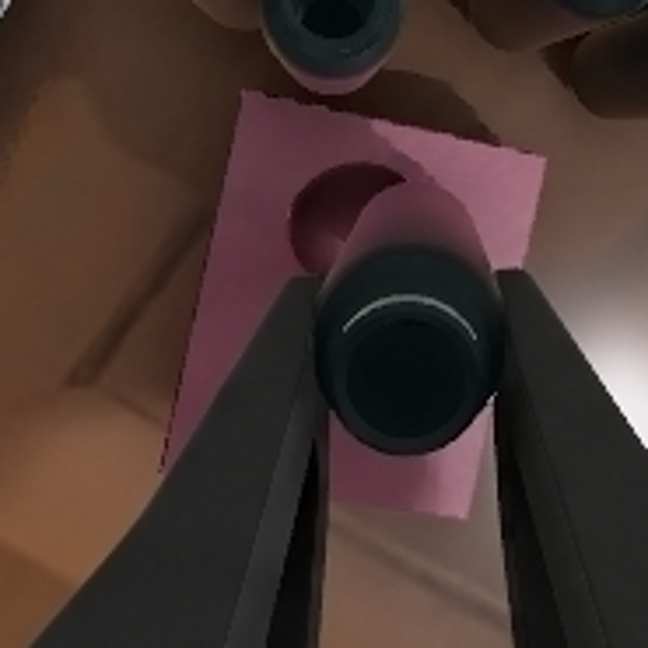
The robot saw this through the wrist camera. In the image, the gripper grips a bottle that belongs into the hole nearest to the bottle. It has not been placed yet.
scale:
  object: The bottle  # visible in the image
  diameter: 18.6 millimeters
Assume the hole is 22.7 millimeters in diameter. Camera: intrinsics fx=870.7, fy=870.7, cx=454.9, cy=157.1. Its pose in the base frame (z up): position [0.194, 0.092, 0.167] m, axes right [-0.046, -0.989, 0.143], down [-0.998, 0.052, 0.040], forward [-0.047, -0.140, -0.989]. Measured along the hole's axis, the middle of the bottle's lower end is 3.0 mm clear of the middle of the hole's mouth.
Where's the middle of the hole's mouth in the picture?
(359, 236)
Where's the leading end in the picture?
(415, 242)
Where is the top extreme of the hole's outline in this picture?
(359, 161)
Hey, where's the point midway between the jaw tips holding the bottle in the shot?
(409, 309)
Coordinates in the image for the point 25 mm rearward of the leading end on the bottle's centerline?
(413, 277)
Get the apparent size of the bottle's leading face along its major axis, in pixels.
124
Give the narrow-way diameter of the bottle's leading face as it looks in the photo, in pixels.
122
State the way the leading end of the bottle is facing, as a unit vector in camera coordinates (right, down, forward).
[-0.04, -0.07, 1.00]
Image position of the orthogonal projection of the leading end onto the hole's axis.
(360, 239)
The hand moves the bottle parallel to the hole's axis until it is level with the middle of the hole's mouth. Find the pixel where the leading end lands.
(413, 240)
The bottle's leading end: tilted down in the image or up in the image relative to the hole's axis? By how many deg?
1.8° up
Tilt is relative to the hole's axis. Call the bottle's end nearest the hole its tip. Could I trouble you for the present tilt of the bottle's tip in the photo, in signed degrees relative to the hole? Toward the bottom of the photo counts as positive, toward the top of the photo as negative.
-1.8°
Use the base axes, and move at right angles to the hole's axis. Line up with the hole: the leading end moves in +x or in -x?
+x
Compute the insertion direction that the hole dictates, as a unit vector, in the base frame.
[0.00, 0.00, -1.00]
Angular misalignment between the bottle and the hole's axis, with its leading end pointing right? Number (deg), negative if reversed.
6.2
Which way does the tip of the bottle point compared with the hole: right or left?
Right
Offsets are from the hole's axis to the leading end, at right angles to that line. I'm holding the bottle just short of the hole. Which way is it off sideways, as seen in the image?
Right.
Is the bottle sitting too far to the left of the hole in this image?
No
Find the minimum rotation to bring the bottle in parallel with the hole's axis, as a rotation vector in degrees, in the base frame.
[6, 2, 0]
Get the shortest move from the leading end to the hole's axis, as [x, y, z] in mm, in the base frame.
[1.1, 8.2, 0.0]
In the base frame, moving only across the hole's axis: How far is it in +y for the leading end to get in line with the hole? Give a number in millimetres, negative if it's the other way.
8
